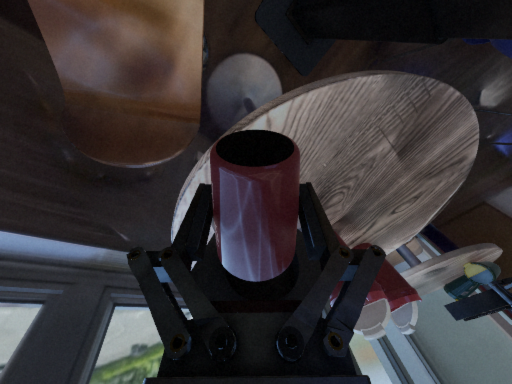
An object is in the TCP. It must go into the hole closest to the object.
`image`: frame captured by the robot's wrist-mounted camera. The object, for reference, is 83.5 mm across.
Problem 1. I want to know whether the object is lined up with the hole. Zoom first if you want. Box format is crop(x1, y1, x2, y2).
crop(110, 40, 400, 330)
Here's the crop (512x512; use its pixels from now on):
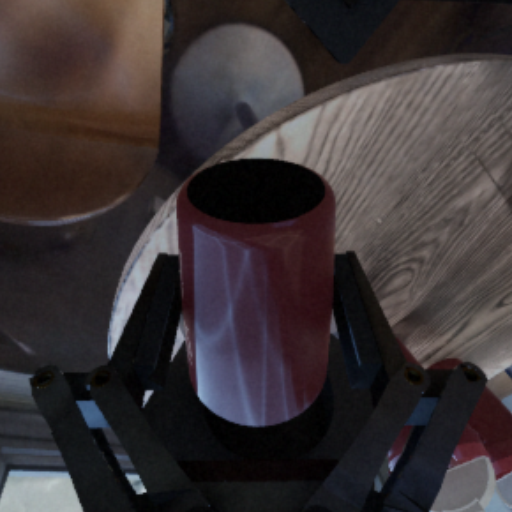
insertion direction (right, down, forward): [-0.05, 0.75, 0.65]
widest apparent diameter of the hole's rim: 135 px
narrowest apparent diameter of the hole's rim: 126 px
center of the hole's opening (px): [267, 390]
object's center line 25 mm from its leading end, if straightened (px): [260, 330]
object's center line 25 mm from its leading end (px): [257, 330]

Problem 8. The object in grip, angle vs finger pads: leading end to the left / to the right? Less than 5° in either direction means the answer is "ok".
ok
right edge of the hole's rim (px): [334, 398]
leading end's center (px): [257, 356]
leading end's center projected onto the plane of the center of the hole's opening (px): [256, 379]

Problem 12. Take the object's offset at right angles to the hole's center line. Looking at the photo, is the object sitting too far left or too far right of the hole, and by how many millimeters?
Too far left, 8.5 mm

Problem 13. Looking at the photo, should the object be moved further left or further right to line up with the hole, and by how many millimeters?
Further right, 8.5 mm

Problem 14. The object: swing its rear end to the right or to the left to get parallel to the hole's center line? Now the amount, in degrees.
right, 3.3°

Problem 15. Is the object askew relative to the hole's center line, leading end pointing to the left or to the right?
right

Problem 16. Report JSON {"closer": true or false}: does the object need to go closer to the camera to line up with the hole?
{"closer": true}
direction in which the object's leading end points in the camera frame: [0.01, 0.75, 0.66]
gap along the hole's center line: 26.8 mm
